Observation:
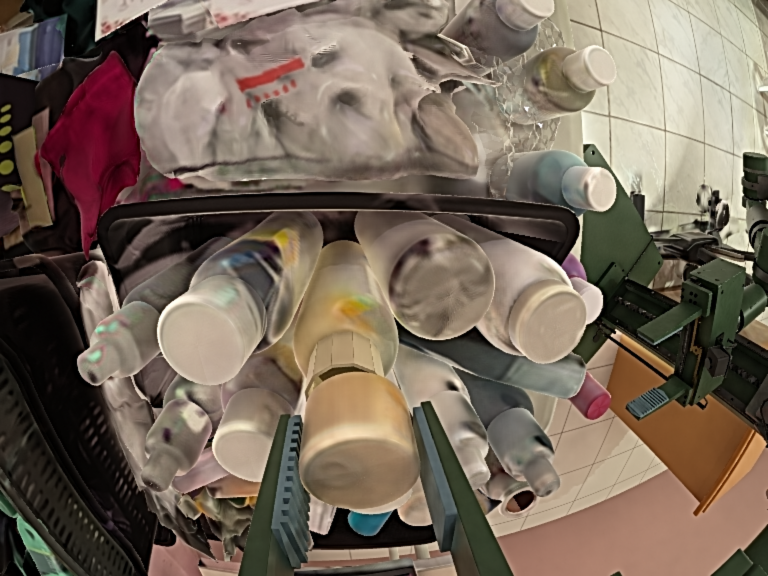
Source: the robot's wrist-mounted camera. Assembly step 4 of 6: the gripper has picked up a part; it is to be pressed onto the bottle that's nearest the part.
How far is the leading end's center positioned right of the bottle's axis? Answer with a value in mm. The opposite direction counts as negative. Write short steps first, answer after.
Leading end at (356, 413), bottle at (346, 398)
Gap along the axis ≈ 9.4 mm
Pushed straight on, it lands at (355, 399)
Its miss has a component of 9.5 px right
Scale that way ≈ 2.47 px/mm
Offset = 9.5 / 2.47 = 3.8 mm
Answer: 3.8
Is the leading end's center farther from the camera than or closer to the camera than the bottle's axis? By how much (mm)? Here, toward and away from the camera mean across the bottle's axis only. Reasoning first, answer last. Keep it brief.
Leading end at (356, 413), bottle at (346, 398)
Gap along the axis ≈ 9.4 mm
Pushed straight on, it lands at (355, 399)
Its miss has a component of 1.4 px farther from the camera
Scale that way ≈ 1.95 px/mm
Offset = 1.4 / 1.95 = 0.7 mm
Answer: 0.7 mm farther
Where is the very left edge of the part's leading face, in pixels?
(305, 415)
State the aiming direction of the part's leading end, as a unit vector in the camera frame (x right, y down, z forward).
[-0.11, -0.32, 0.94]
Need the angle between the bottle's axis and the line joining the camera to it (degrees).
37
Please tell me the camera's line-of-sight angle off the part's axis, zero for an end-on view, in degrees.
40
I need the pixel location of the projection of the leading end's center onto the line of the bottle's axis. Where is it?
(346, 412)
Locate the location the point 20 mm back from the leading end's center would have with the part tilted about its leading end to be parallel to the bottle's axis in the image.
(359, 450)
